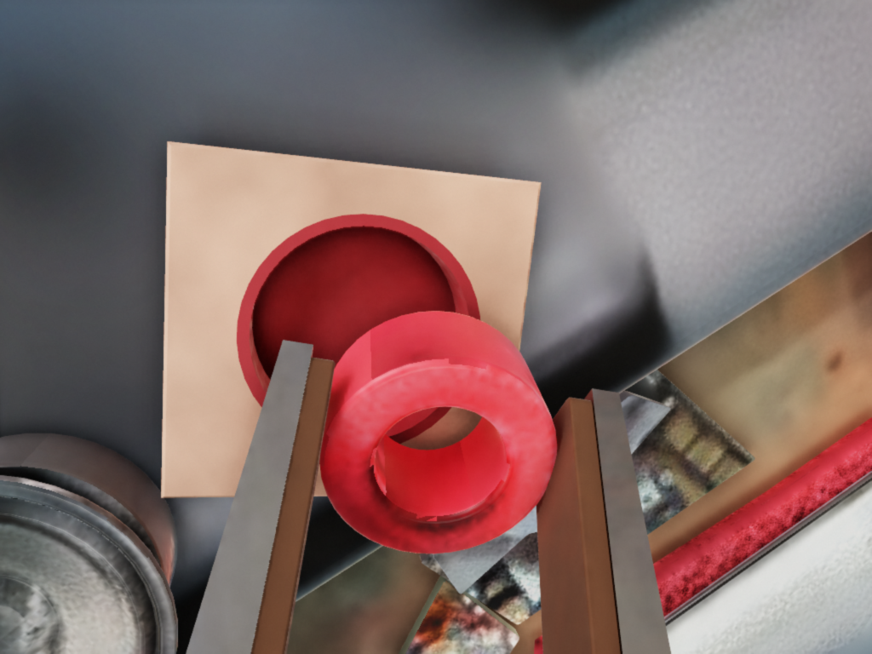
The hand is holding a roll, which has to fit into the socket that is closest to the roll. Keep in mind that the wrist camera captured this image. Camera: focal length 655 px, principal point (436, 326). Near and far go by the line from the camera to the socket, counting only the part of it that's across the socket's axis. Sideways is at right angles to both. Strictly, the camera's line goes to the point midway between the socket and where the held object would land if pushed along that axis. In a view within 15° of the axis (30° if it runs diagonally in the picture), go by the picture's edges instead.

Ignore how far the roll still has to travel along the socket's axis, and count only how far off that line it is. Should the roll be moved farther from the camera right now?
No
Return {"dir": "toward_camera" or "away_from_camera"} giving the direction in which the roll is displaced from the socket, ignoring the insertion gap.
{"dir": "away_from_camera"}
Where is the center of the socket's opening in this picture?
(363, 337)
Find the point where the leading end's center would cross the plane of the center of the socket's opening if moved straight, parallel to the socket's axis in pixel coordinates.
(420, 387)
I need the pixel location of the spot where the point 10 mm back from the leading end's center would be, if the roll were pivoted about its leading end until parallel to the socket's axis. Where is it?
(445, 427)
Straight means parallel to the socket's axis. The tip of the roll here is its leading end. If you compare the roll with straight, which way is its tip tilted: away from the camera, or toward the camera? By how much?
Toward the camera, 8 degrees
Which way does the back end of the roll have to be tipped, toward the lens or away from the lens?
Toward the lens
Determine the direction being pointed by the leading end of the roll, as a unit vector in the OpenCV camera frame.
[-0.10, -0.42, 0.90]
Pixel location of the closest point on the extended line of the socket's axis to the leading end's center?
(369, 349)
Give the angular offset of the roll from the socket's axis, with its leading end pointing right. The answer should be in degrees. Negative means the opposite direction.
12
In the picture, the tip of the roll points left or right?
right
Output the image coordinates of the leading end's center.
(430, 403)
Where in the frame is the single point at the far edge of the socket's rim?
(415, 425)
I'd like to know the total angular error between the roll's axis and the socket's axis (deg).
14
